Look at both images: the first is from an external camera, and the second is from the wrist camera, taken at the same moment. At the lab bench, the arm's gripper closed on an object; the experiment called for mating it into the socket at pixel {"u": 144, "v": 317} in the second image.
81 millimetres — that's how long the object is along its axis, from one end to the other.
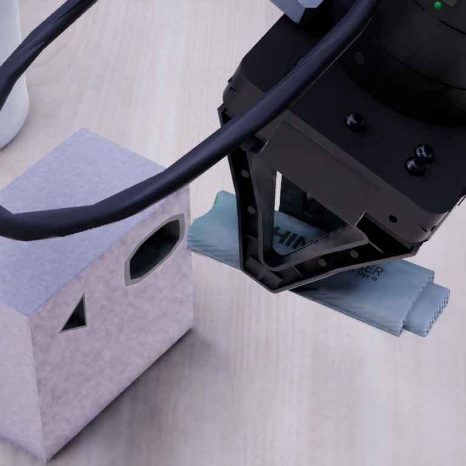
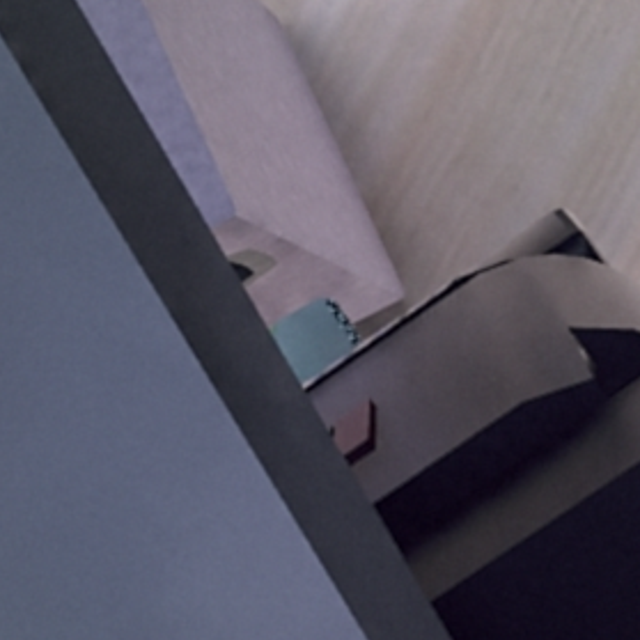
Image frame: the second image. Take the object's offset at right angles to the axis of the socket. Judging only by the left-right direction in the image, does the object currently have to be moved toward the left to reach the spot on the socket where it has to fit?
Yes

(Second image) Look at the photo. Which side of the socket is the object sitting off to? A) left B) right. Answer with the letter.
B

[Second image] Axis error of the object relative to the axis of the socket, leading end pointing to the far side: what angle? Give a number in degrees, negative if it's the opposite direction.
0

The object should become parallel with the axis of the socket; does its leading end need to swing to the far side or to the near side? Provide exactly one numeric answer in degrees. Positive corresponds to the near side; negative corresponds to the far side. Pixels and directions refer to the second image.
0

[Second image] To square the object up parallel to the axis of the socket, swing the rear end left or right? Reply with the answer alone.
Left

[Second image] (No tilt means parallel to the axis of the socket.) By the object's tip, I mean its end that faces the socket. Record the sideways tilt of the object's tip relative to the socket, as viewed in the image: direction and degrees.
Left, 9°

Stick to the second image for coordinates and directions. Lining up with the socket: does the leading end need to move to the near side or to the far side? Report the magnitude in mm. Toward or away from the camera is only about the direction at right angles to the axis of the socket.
14.4 mm to the far side
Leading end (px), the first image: (205, 219)
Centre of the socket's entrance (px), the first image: (155, 249)
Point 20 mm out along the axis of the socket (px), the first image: (204, 274)
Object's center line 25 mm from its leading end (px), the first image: (274, 247)
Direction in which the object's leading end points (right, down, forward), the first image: [-0.88, -0.35, 0.33]
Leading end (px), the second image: (236, 366)
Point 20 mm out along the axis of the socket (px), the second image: (216, 481)
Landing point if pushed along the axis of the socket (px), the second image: (187, 257)
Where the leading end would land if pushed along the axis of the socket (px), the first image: (175, 204)

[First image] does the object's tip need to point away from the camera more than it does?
yes
